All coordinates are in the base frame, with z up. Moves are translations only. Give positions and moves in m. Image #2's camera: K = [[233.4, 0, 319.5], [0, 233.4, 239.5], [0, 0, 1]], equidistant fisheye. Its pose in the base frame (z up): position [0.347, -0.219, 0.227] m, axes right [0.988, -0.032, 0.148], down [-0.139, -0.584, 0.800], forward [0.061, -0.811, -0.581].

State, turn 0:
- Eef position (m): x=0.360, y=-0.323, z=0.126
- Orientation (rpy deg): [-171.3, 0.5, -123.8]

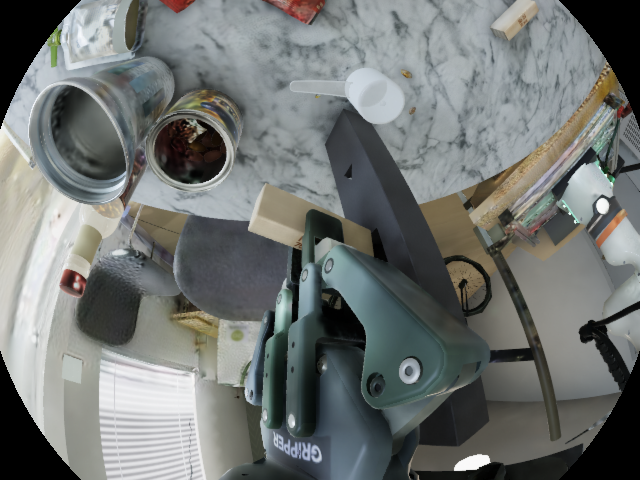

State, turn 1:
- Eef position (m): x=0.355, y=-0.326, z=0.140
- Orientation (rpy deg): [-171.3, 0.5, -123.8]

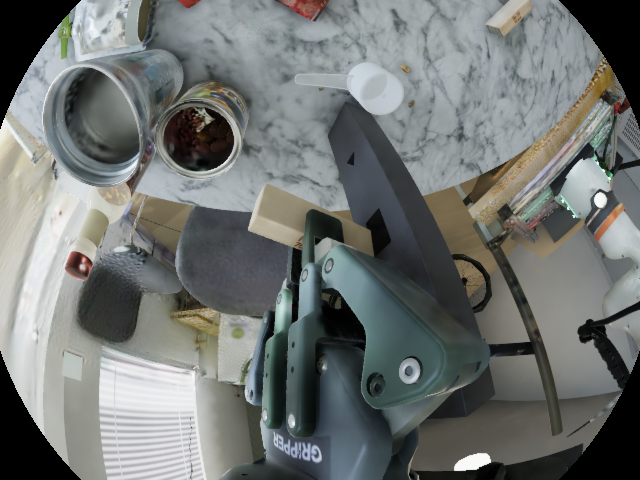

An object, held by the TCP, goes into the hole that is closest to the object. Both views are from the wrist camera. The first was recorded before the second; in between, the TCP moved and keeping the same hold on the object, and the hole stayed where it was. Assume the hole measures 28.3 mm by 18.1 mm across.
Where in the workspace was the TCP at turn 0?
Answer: x=0.360, y=-0.323, z=0.126
